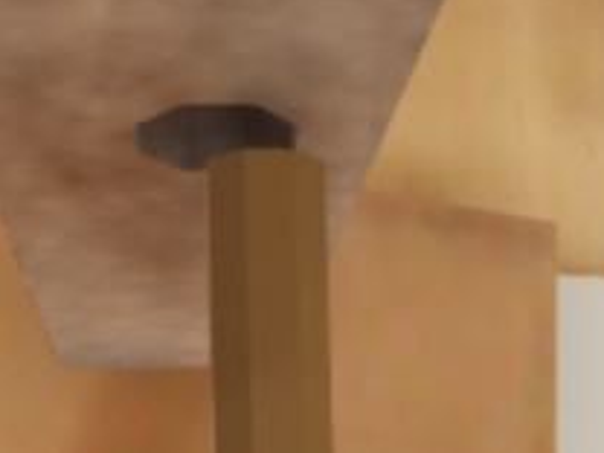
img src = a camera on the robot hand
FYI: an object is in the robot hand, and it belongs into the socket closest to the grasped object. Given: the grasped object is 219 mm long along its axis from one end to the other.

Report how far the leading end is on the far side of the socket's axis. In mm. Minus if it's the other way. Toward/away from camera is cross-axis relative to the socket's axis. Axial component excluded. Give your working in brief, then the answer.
Leading end at (264, 167), socket at (217, 139)
Gap along the axis ≈ 3.9 mm
Pushed straight in, it lands at (262, 115)
Its miss has a component of 23.0 px closer to the camera
Scale that way ≈ 5.65 px/mm
Offset = 23.0 / 5.65 = 4.1 mm
Answer: -4.1
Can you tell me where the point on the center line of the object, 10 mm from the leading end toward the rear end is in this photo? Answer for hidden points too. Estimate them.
(267, 304)
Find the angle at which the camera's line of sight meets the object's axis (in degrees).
73
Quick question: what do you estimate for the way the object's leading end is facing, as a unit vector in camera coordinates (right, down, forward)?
[-0.03, -1.00, 0.00]
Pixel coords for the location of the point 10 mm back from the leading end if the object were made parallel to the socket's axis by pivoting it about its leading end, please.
(269, 302)
